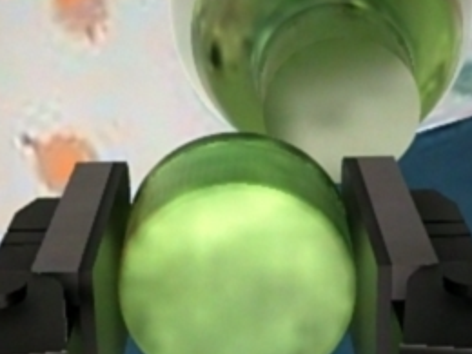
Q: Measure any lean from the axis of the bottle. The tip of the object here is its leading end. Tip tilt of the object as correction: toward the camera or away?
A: As correction, the tip should be tilted 3° toward the camera.
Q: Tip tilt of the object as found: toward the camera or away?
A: As found, the tip is tilted 3° away from the camera.
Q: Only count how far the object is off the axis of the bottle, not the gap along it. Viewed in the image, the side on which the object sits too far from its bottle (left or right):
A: Left
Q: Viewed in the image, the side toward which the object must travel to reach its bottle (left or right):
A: Right
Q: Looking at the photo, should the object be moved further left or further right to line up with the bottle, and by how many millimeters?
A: Further right, 16.6 mm
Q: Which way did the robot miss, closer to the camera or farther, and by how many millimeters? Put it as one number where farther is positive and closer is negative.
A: +4.3 mm
